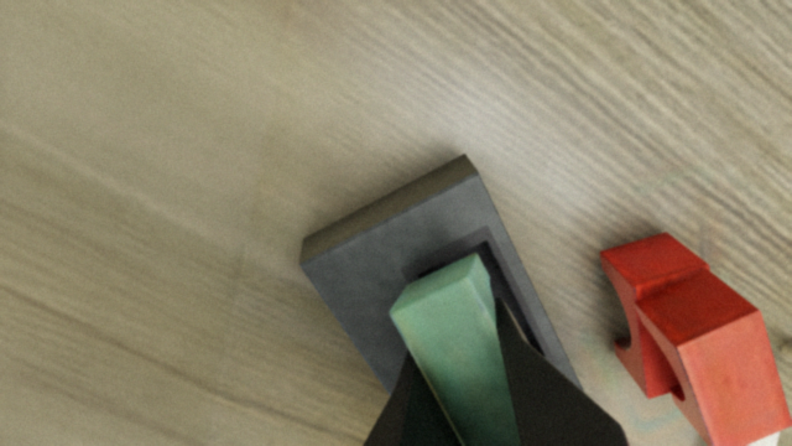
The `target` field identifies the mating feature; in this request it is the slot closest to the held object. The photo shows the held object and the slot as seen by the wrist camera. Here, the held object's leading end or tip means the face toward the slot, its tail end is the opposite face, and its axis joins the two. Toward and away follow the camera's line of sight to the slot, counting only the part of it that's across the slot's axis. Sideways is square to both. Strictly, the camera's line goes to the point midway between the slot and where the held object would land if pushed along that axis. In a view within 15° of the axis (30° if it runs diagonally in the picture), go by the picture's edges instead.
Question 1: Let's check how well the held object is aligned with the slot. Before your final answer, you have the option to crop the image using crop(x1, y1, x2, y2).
crop(330, 146, 630, 446)
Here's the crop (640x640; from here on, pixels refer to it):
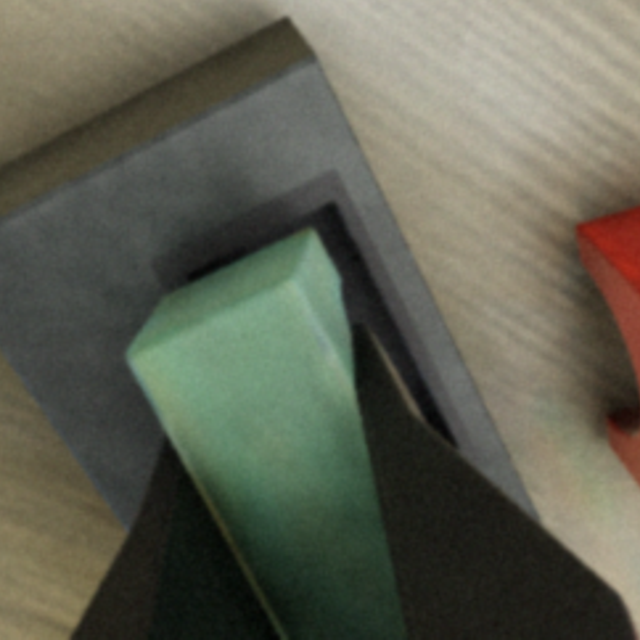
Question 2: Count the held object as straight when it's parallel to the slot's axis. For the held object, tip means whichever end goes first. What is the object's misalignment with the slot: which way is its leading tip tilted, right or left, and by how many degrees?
Right, 13.9 degrees
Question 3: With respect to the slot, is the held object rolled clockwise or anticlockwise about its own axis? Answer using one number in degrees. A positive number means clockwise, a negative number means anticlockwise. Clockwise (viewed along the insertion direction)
-3.2
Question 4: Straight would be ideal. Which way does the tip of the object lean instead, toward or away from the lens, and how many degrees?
Away from the lens, 18.3°
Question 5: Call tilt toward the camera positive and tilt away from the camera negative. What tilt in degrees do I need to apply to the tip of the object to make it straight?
+18.3°
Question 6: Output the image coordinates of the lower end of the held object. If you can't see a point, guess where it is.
(319, 412)
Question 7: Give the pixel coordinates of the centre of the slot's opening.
(325, 369)
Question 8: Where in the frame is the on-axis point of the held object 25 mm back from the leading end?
(301, 479)
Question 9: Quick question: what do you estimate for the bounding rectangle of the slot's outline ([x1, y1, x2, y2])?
[175, 199, 460, 517]
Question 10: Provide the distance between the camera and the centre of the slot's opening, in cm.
21.7 cm
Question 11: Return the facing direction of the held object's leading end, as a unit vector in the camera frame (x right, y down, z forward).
[0.25, -0.20, 0.95]
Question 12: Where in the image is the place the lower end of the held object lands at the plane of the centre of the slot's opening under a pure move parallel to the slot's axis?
(303, 371)
